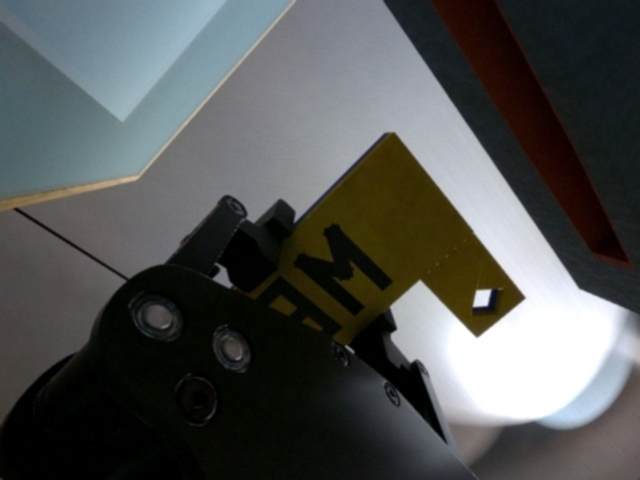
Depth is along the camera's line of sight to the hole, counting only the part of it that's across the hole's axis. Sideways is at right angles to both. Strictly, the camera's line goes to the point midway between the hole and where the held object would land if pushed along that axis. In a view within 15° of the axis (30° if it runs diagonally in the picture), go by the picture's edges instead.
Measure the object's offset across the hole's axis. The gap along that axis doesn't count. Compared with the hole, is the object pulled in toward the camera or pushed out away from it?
Pushed out
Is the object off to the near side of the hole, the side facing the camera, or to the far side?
far
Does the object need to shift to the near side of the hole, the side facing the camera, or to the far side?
near
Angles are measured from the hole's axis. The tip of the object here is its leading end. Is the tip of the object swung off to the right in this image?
Yes.
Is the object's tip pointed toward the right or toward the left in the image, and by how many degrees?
Toward the right, 3°
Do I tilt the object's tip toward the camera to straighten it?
No.
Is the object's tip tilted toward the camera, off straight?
Yes.
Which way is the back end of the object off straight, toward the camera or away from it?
Away from the camera, by 4°.
